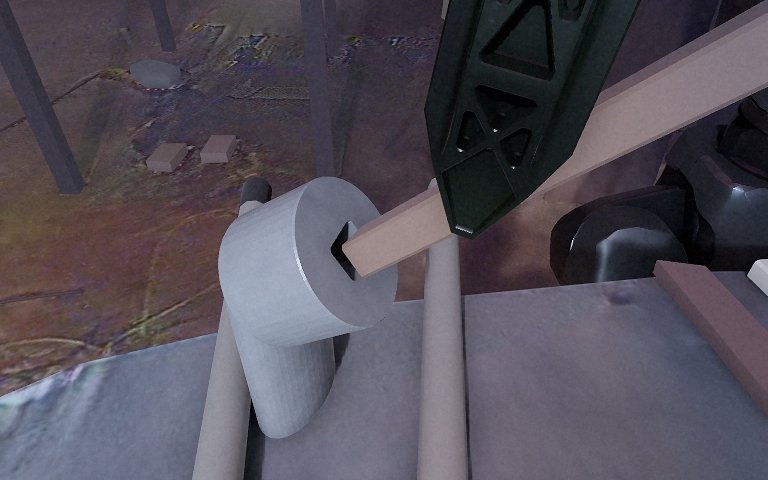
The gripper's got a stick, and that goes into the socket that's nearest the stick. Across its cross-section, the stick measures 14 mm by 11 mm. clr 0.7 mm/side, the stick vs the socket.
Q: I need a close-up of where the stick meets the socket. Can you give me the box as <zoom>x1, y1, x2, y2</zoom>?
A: <zoom>330, 190, 470, 330</zoom>
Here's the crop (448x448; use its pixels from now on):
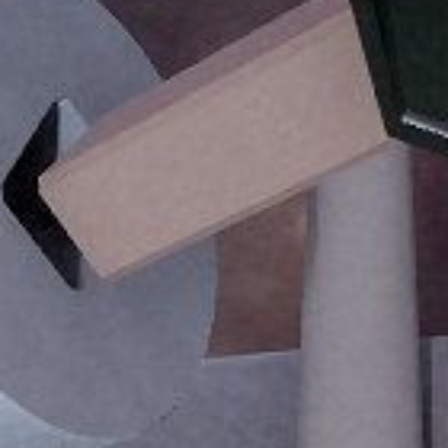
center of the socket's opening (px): (69, 191)
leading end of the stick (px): (106, 197)
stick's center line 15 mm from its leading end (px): (231, 132)
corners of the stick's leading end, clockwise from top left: (32, 183), (106, 112), (173, 209), (106, 287)
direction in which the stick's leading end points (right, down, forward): [-0.72, 0.37, 0.59]
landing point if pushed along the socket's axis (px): (81, 206)
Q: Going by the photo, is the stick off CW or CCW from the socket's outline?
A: It's off 11° CW.
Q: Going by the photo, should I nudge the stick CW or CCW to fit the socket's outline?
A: Nudge it 11° CCW.
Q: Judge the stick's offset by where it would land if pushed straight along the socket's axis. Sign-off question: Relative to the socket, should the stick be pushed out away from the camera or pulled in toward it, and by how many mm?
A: In toward the camera, 1.0 mm
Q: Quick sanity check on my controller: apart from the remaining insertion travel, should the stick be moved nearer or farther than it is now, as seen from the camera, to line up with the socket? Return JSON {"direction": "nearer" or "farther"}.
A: {"direction": "nearer"}
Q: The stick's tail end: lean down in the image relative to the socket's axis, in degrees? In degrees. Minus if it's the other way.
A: -6
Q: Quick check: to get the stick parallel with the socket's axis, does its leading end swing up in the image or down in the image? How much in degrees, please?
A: 6° up
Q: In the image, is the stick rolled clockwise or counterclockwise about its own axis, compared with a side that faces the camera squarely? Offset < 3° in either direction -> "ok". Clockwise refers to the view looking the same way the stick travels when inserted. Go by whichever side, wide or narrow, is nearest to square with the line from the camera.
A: counterclockwise
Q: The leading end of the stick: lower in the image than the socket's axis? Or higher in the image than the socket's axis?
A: lower
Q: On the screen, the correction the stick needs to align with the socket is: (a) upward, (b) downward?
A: (a) upward
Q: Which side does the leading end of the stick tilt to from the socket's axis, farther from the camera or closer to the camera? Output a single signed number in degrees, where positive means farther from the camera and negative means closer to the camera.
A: 3
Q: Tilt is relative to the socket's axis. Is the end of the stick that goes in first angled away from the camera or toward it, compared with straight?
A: away
